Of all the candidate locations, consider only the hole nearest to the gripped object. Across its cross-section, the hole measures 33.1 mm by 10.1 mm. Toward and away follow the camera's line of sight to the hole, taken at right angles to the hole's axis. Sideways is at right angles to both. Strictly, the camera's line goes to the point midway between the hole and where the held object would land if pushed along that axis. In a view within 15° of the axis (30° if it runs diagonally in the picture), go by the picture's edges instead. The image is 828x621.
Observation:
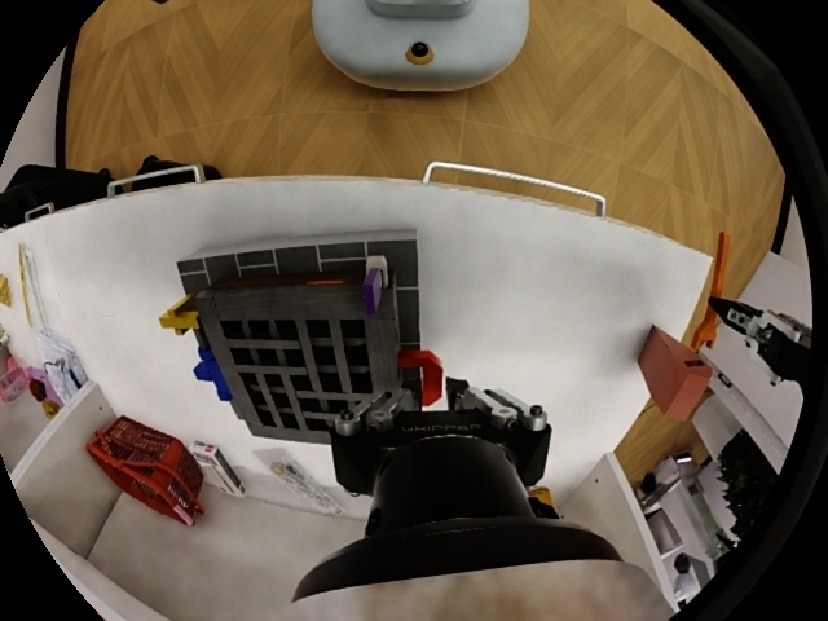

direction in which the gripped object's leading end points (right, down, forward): [-0.01, 0.95, 0.32]
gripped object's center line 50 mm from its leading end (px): (714, 299)
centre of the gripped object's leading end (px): (701, 348)
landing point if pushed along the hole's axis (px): (694, 363)
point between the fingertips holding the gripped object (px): (710, 297)
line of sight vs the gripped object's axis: 74°
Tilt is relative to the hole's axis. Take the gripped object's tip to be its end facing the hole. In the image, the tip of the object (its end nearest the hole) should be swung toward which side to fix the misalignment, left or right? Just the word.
left
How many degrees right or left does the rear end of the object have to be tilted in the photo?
9° right.
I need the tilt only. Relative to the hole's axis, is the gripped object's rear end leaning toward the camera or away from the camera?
away
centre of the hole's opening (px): (694, 363)
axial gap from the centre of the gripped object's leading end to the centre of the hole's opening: 17.9 mm
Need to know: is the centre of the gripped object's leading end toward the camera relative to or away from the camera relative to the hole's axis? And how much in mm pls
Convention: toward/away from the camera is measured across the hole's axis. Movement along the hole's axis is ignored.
Can't tell exactly from this view: somewhere between 11.0 mm toward and 4.0 mm away. A closer look or another angle would help.
